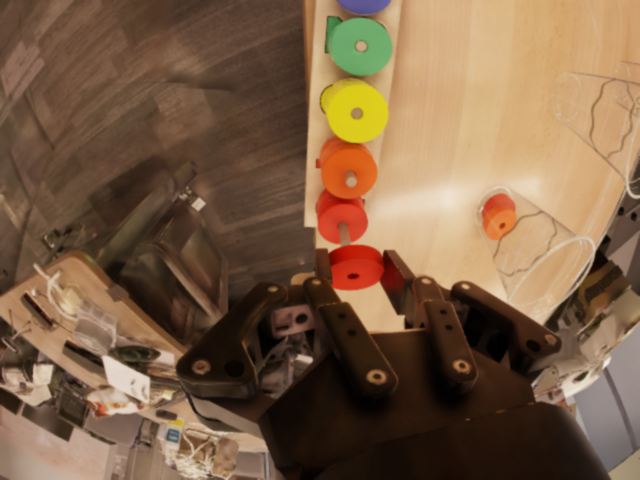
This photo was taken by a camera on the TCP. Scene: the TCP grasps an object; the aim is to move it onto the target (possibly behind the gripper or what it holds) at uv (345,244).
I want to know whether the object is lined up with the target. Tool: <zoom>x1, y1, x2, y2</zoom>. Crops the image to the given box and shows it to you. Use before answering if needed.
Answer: <zoom>280, 200, 380, 300</zoom>
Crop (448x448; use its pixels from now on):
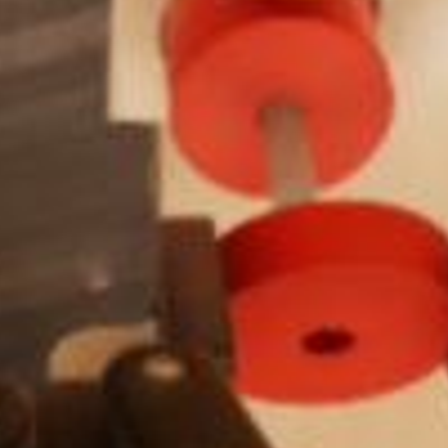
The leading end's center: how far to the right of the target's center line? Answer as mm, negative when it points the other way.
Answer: 2.3
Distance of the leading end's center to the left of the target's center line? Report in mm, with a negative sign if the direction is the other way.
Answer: -2.3
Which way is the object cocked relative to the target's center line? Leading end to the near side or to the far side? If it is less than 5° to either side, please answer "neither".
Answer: Near side
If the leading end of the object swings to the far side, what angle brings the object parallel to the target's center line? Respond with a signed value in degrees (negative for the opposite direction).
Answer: 13
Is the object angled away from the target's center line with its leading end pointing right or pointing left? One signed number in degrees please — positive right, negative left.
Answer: 3
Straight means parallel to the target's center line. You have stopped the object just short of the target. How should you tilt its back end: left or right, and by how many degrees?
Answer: Right, 3°
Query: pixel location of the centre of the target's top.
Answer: (294, 199)
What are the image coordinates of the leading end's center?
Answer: (324, 278)
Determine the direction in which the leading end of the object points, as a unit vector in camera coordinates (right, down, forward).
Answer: [-0.03, -0.79, 0.61]
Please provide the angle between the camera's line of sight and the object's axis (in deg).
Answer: 58°
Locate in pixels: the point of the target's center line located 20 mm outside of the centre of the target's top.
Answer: (310, 292)
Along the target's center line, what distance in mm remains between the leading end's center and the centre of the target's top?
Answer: 20.6 mm
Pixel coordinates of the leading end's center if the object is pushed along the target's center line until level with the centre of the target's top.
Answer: (307, 182)
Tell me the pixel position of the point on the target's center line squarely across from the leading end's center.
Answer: (310, 295)
